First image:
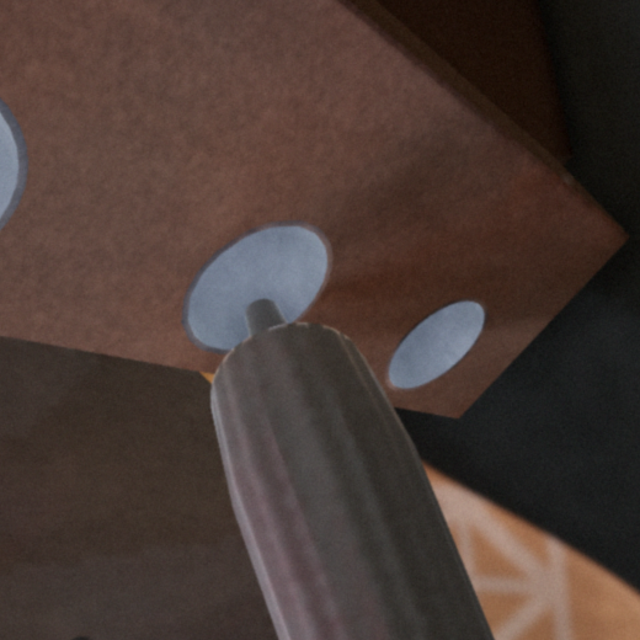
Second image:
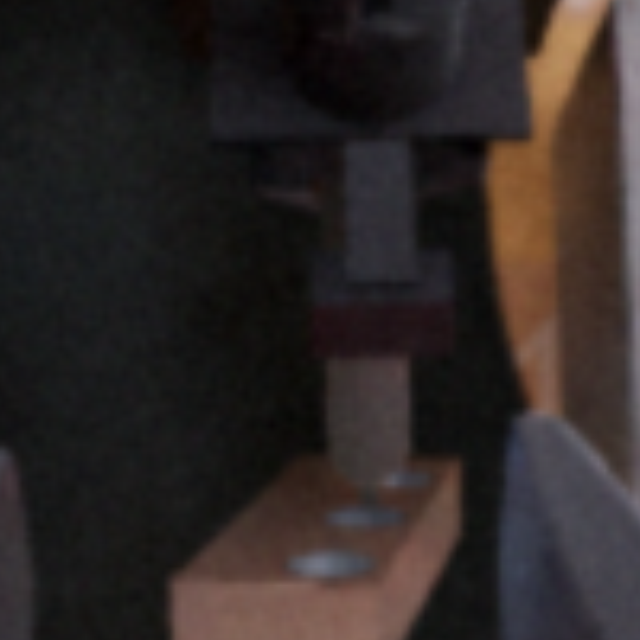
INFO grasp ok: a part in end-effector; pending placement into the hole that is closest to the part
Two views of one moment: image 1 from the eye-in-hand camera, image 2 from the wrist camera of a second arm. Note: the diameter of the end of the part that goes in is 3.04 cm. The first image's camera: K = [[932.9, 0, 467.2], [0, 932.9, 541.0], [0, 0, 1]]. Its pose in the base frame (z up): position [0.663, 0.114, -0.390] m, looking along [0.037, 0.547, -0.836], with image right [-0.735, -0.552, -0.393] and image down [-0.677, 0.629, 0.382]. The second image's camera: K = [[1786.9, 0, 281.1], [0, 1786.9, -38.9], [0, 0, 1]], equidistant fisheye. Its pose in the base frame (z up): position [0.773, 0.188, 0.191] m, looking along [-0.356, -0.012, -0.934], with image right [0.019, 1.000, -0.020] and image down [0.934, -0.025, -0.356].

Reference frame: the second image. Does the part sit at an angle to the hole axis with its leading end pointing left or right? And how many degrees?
0 degrees
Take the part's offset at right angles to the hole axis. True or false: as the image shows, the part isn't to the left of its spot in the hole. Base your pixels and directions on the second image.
True
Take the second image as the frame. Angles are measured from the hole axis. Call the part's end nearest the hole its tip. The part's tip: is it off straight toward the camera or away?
Away, by 20°.
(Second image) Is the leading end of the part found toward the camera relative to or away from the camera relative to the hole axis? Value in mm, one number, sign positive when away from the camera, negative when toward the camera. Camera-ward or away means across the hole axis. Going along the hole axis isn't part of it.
-2.1
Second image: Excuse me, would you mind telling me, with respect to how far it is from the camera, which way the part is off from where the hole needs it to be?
Too near the camera
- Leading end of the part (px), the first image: (262, 313)
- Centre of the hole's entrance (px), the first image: (259, 290)
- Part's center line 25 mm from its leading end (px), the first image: (295, 399)
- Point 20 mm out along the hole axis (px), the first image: (313, 360)
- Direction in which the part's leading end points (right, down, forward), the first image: [-0.36, -0.77, 0.53]
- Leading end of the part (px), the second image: (369, 506)
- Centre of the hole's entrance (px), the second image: (366, 517)
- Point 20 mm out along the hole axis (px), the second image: (365, 470)
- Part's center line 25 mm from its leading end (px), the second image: (368, 454)
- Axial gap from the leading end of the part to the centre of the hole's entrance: 5.2 mm
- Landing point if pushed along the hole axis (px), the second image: (369, 518)
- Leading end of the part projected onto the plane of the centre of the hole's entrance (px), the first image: (248, 295)
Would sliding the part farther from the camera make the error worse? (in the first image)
No
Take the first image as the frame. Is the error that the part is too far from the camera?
No
